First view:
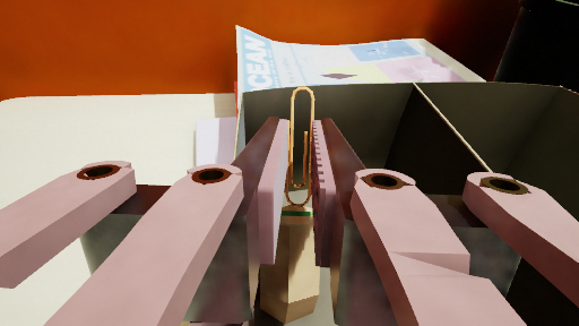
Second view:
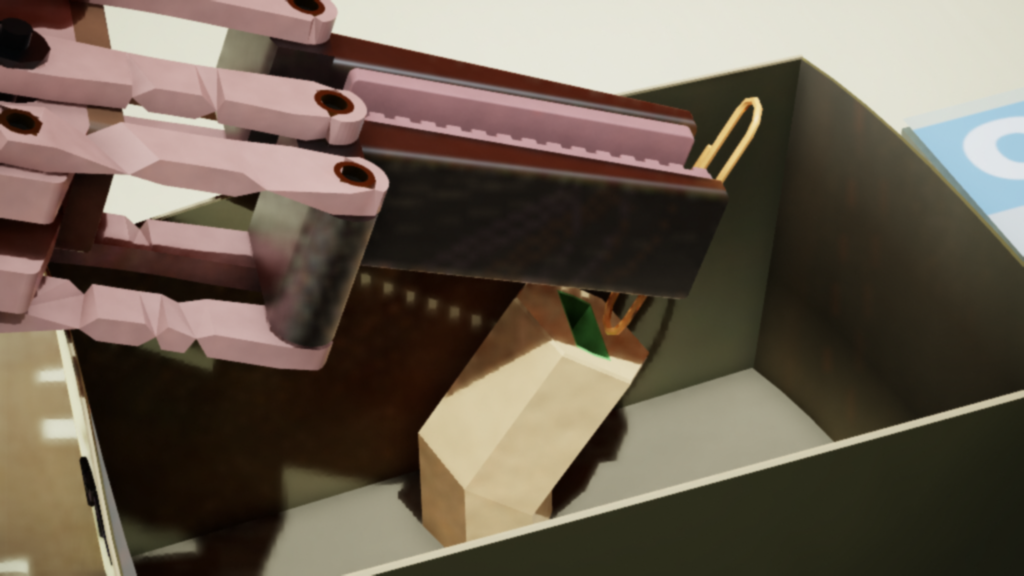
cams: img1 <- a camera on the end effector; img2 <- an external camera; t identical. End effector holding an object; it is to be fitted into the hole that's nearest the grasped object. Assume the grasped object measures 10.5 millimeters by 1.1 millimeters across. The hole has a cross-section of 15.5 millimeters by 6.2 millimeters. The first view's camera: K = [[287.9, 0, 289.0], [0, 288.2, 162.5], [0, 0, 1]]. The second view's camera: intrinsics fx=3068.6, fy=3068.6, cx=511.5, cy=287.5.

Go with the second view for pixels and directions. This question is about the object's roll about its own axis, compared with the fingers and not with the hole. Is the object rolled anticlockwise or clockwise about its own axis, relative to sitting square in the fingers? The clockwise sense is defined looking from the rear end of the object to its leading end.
clockwise
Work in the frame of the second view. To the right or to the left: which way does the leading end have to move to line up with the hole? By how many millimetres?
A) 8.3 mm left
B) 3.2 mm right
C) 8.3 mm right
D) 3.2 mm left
D
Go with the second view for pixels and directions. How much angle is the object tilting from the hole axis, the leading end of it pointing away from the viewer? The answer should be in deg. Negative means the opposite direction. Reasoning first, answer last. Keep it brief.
Leading end at (605, 328)
30 mm back along its center line: (701, 184)
If it were straight, that would be at (709, 187)
The difference has a component of 2.6 px toward the viewer
At about 2.24 px/mm, that's 2.6 / 2.24 = 1.2 mm
Its rear end leans asin(1.2 / 30) = 2° that way, so its leading end points away from the viewer
=> +2
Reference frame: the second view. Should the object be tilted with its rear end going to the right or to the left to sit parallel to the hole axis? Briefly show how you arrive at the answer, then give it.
Leading end at (605, 328)
30 mm back along its center line: (701, 184)
If it were straight, that would be at (709, 187)
The difference has a component of 8.6 px to the left
At about 6.4 px/mm, that's 8.6 / 6.4 = 1.3 mm
Its rear end leans asin(1.3 / 30) = 2° that way, so its leading end points to the right
=> right
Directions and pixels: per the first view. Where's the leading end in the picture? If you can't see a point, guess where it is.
(297, 206)
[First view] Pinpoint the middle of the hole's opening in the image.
(291, 213)
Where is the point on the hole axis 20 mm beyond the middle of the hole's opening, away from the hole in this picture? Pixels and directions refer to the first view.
(292, 163)
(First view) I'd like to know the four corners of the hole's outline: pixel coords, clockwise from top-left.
(273, 210), (310, 211), (311, 216), (271, 215)
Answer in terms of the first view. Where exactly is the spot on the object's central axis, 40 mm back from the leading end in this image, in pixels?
(300, 106)
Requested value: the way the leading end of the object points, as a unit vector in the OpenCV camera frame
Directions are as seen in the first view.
[-0.02, 0.98, 0.19]
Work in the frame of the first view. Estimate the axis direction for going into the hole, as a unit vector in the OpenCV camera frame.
[-0.01, 0.99, 0.13]
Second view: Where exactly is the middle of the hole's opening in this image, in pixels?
(583, 325)
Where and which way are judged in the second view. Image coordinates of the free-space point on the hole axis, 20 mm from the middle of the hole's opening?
(651, 232)
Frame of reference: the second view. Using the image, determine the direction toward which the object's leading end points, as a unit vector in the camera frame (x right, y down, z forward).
[-0.48, 0.76, 0.44]
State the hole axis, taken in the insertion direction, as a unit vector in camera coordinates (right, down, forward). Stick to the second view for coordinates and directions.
[-0.53, 0.74, 0.41]
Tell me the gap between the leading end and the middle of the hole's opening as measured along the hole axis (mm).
2.1 mm
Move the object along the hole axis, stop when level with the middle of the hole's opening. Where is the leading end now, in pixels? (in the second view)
(598, 338)
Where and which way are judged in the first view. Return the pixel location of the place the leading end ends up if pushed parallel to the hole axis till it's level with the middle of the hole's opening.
(297, 211)
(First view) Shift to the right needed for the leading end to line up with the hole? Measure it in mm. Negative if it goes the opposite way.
-2.4
